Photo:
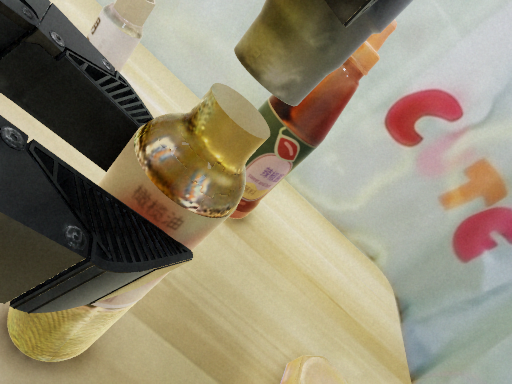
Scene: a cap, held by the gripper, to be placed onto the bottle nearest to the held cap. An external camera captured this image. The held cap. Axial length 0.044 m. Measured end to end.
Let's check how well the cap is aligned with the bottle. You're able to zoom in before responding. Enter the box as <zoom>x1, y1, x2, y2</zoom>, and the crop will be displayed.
<zoom>150, 0, 390, 240</zoom>
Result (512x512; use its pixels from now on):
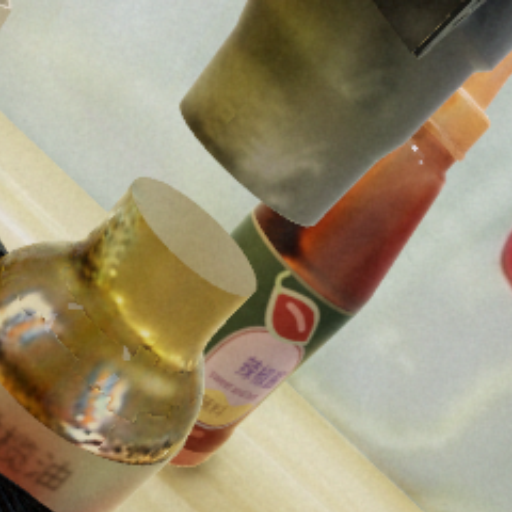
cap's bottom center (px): (248, 164)
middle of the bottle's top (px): (197, 235)
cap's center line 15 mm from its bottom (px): (318, 82)
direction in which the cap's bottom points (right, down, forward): [-0.64, 0.63, 0.44]
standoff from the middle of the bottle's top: 12.5 mm
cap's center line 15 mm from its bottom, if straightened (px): (319, 83)

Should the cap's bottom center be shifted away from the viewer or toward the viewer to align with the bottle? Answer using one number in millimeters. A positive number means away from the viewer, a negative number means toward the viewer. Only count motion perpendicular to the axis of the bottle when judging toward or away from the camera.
-3.1

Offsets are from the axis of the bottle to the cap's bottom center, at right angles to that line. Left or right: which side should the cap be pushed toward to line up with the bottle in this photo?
right

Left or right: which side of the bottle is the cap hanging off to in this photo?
left

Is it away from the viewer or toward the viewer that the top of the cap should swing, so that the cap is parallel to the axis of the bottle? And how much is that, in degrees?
1° toward
